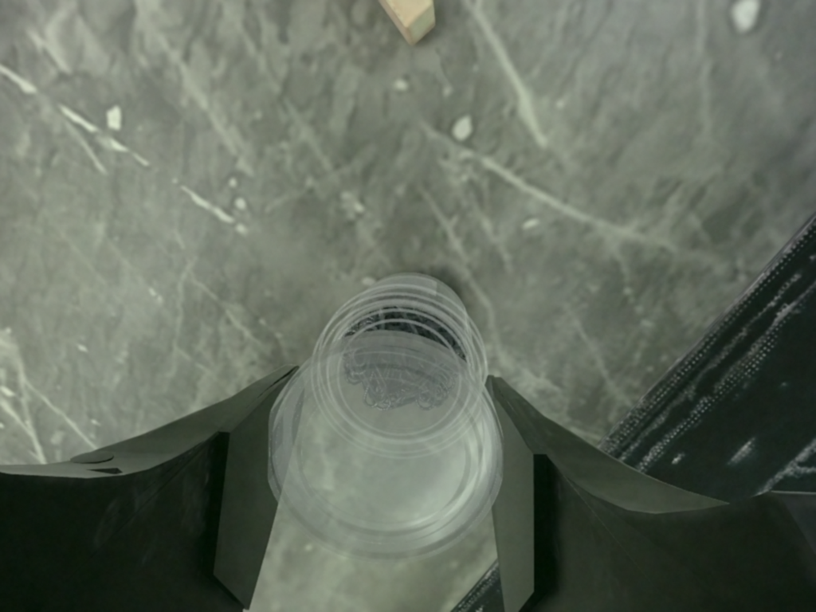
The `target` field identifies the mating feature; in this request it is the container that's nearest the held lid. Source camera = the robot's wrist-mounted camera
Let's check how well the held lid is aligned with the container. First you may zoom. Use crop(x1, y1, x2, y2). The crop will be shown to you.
crop(140, 192, 560, 612)
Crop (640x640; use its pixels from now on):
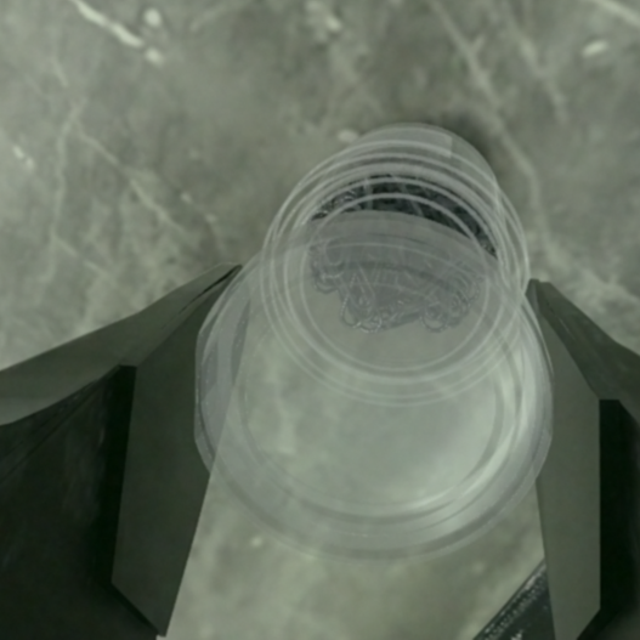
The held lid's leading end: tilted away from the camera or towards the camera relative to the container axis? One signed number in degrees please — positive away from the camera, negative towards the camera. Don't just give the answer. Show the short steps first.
If it were straight, the held lid would be seen about 31° from end-on
It's seen about 28° from end-on
Its rear end leans 31 - 28 = 3° towards the camera, so its leading end points away from the camera
Answer: 3
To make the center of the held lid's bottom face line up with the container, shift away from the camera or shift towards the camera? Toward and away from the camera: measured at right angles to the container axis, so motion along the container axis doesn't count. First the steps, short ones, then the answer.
Leading end at (375, 372), container at (393, 286)
Gap along the axis ≈ 32.3 mm
Pushed straight on, it lands at (392, 295)
Its miss has a component of 8.9 px away from the camera
Scale that way ≈ 4.25 px/mm
Offset = 8.9 / 4.25 = 2.1 mm
Answer: towards
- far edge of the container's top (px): (372, 384)
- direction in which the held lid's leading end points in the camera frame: [0.04, -0.21, 0.98]
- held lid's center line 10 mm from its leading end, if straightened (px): (368, 405)
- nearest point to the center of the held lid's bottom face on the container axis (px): (376, 362)
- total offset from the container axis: 2.1 mm
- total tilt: 3 degrees
